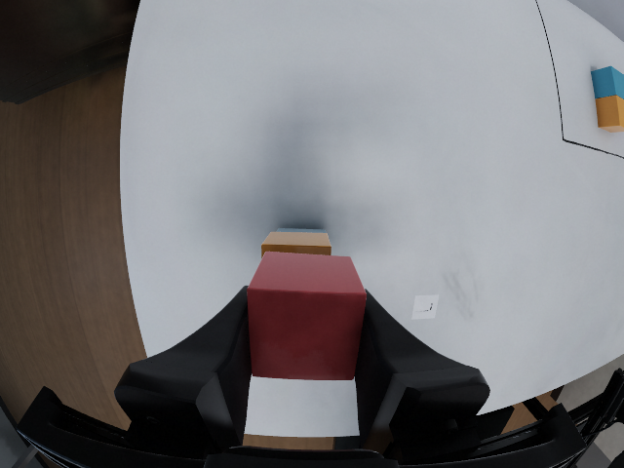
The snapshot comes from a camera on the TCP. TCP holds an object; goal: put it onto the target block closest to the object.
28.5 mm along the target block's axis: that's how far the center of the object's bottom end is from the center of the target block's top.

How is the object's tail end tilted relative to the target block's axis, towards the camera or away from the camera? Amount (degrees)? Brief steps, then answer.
If it were straight, the object would be seen about 23° from end-on
It's seen about 26° from end-on
Its tail end leans 26 - 23 = 3° away from the camera, so its leading end points towards the camera
Answer: 3° away

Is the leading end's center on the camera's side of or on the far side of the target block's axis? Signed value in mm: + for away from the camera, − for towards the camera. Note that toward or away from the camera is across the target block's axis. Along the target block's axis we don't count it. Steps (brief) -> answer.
Leading end at (306, 292), target block at (295, 278)
Gap along the axis ≈ 28.5 mm
Pushed straight on, it lands at (306, 273)
Its miss has a component of 6.1 px towards the camera
Scale that way ≈ 1.61 px/mm
Offset = 6.1 / 1.61 = 3.8 mm
Answer: -3.8

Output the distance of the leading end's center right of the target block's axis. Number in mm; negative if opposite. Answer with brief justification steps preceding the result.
Leading end at (306, 292), target block at (295, 278)
Gap along the axis ≈ 28.5 mm
Pushed straight on, it lands at (306, 273)
Its miss has a component of 10.8 px right
Scale that way ≈ 1.72 px/mm
Offset = 10.8 / 1.72 = 6.3 mm
Answer: 6.3

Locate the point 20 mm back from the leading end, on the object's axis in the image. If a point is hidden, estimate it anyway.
(305, 313)

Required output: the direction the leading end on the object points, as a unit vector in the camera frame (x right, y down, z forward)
[-0.01, -0.24, 0.97]
